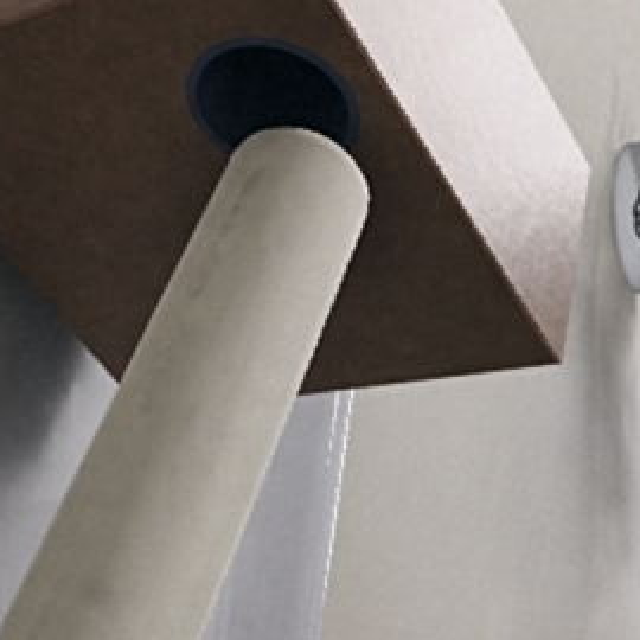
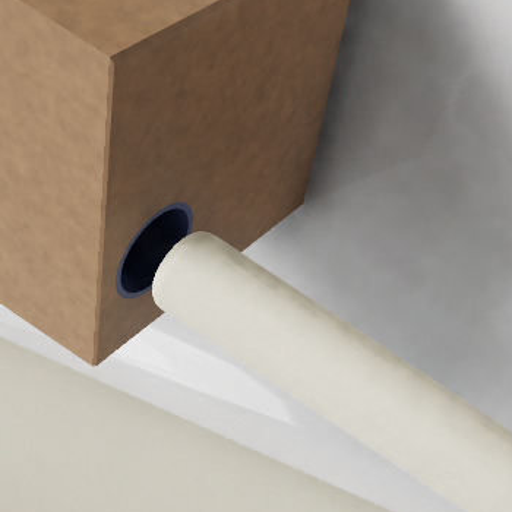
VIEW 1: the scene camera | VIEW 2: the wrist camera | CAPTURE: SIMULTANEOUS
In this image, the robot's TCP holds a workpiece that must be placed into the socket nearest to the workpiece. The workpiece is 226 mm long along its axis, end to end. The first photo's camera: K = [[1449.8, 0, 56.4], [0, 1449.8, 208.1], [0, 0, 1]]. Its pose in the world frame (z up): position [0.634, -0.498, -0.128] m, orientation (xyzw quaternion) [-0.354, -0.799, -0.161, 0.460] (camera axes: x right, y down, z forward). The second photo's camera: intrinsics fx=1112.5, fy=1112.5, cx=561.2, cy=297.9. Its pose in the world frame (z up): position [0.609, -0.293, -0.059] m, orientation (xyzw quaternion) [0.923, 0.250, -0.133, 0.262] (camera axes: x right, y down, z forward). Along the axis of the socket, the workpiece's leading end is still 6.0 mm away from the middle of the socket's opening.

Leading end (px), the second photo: (174, 262)
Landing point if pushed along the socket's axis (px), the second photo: (143, 242)
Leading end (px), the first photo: (304, 171)
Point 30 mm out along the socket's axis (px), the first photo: (190, 337)
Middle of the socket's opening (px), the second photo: (155, 251)

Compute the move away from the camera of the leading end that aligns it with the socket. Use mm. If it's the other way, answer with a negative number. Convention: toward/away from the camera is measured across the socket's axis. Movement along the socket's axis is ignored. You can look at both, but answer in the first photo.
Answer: -1.1
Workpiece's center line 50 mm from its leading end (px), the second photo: (440, 439)
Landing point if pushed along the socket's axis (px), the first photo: (317, 130)
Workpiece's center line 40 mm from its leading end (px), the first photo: (160, 498)
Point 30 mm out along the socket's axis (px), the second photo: (306, 350)
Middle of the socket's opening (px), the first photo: (271, 107)

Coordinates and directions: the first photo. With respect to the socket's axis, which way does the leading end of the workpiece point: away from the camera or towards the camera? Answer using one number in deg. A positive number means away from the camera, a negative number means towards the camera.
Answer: 1

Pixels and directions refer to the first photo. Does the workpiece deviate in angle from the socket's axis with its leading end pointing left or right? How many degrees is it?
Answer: Right, 4°

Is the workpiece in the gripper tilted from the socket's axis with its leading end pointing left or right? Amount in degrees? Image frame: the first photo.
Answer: Right, 4°
